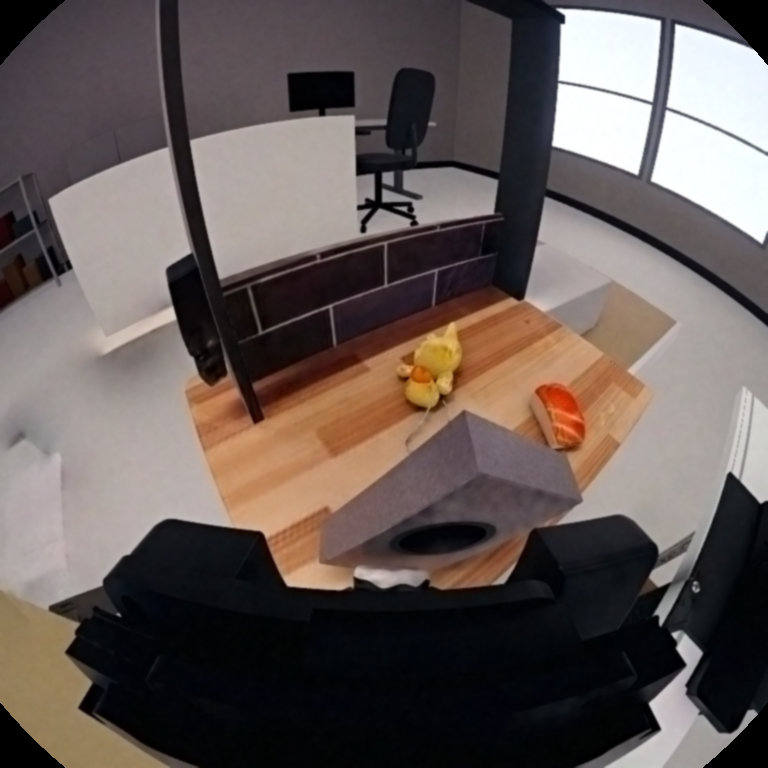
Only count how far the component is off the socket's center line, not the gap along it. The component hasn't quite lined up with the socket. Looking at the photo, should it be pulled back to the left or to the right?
It should be pulled back to the right.

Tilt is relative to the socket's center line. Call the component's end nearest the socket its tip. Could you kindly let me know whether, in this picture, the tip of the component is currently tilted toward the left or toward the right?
The tip is tilted toward the right.

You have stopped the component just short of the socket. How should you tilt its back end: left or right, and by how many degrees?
Right, 7°

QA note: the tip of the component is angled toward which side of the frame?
Right

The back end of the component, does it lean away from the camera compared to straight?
Yes

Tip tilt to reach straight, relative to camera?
15° away from the camera.

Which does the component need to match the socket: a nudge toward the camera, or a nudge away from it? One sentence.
It needs a nudge toward the camera.

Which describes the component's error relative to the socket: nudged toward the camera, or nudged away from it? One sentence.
It's nudged away from the camera.
